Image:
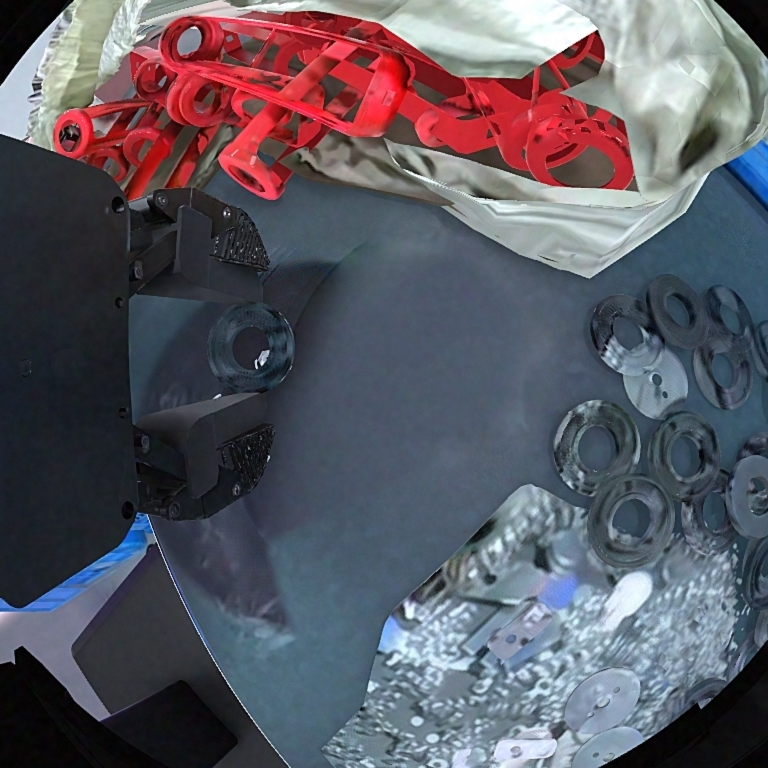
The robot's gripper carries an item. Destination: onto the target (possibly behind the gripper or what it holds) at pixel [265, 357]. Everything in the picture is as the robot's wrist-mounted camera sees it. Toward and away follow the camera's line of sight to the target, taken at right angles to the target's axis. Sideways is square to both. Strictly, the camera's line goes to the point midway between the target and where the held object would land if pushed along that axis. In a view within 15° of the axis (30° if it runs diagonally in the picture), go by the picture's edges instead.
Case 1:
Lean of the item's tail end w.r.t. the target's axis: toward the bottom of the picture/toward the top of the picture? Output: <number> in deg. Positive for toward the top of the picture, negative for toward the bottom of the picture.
-12

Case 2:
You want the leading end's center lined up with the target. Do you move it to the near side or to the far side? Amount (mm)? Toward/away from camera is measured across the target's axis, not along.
3 mm to the near side

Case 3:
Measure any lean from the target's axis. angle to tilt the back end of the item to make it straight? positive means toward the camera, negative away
-19°

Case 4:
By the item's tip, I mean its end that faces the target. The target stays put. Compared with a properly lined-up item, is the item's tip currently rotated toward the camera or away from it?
The tip is rotated 19° away from the camera.
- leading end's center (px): (252, 348)
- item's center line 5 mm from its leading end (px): (248, 348)
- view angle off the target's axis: 34 deg
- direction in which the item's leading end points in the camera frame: [0.02, -0.09, 1.00]
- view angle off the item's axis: 21 deg
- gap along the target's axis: 11 mm
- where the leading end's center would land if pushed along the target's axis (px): (261, 355)
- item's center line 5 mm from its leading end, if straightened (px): (247, 344)
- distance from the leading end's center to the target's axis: 3 mm
